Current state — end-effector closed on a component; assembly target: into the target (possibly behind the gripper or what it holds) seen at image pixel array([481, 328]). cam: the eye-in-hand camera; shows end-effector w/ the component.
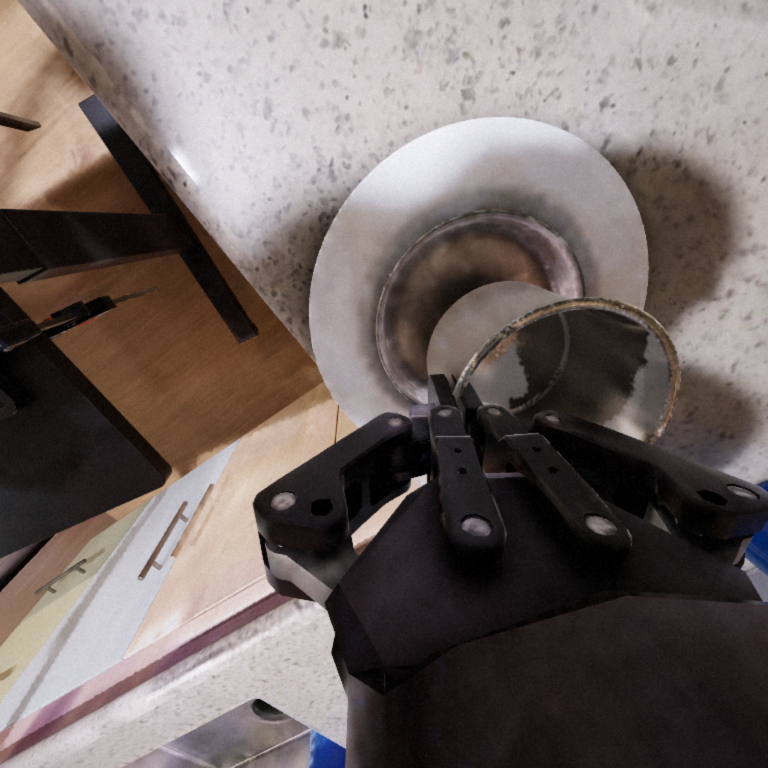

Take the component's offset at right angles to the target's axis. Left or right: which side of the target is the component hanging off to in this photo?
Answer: right
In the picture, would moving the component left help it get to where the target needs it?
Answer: Yes
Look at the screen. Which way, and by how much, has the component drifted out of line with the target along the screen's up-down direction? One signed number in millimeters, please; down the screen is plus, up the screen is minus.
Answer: +16.6 mm
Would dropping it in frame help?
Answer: No
